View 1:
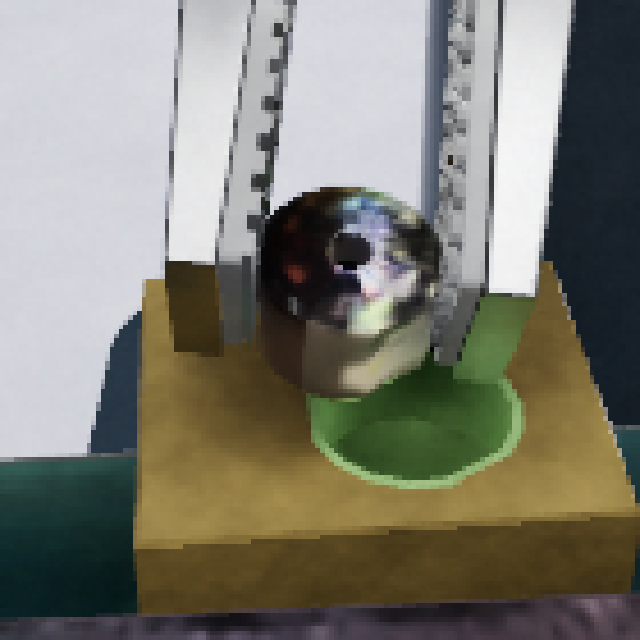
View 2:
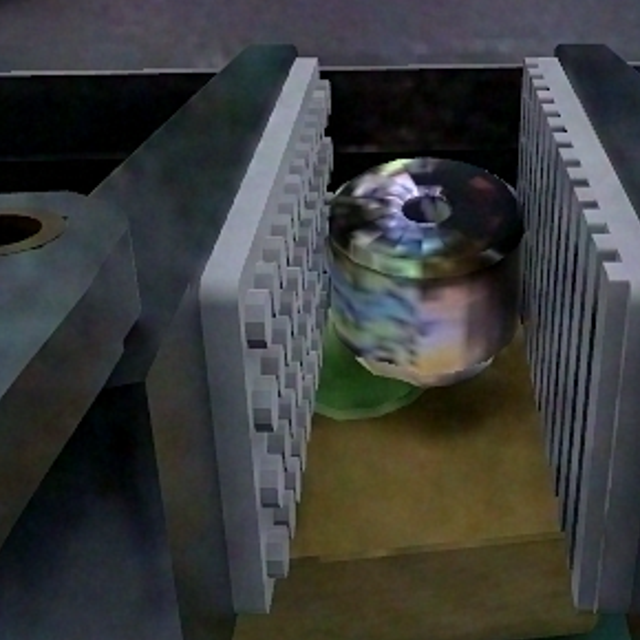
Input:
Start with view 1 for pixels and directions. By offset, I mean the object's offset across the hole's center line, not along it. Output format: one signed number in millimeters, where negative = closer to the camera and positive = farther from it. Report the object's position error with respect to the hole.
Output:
5
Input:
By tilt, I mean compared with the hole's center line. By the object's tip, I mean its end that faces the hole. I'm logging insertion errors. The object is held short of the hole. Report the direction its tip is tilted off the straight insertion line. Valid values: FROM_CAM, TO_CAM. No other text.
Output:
FROM_CAM
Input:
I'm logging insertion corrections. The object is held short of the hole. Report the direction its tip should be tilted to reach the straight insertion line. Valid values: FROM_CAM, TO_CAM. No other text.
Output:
TO_CAM
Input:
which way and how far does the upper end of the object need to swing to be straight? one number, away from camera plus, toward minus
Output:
+16°
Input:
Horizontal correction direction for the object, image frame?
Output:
right
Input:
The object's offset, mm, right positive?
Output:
-8 mm
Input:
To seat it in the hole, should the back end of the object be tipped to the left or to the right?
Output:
left
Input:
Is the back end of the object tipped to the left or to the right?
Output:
right
